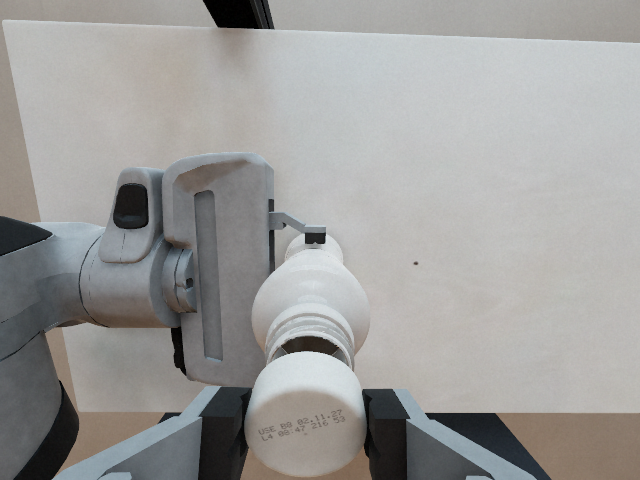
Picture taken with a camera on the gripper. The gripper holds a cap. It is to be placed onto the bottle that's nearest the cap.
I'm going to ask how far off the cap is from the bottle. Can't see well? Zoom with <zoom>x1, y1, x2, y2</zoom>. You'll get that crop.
<zoom>210, 280, 400, 470</zoom>
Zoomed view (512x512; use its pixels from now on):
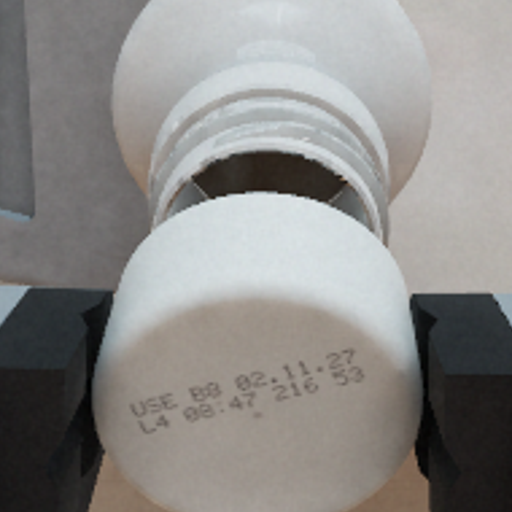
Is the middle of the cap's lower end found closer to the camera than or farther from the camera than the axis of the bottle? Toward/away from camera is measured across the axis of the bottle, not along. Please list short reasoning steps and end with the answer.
Leading end at (262, 312), bottle at (266, 248)
Gap along the axis ≈ 6.4 mm
Pushed straight on, it lands at (264, 274)
Its miss has a component of 25.7 px farther from the camera
Scale that way ≈ 6.18 px/mm
Offset = 25.7 / 6.18 = 4.2 mm
Answer: farther
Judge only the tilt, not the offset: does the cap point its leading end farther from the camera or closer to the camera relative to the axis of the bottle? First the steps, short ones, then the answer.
Leading end at (262, 312)
10 mm back along its center line: (258, 392)
If it were straight, that would be at (259, 386)
The difference has a component of 5.8 px farther from the camera
At about 7.27 px/mm, that's 5.8 / 7.27 = 0.8 mm
Its back end leans asin(0.8 / 10) = 5° that way, so its leading end points closer to the camera
Answer: closer
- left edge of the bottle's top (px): (149, 244)
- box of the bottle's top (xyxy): [149, 141, 383, 349]
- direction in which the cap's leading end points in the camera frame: [0.00, -0.24, 0.97]
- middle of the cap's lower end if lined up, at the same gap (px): (264, 285)
